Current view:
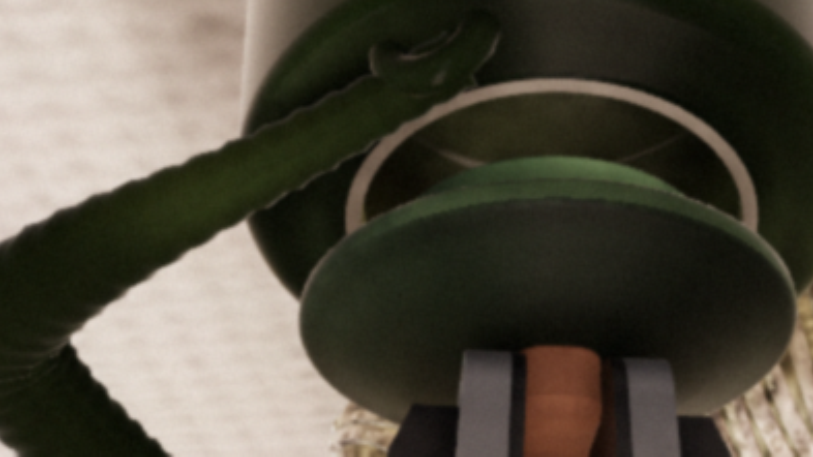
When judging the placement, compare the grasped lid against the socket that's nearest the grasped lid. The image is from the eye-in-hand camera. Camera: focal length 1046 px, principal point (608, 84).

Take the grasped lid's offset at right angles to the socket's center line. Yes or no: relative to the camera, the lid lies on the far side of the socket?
No
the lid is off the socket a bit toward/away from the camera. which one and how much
toward, 3 mm
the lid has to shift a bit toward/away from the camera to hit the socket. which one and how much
away, 3 mm
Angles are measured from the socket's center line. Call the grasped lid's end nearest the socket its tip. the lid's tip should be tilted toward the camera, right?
no
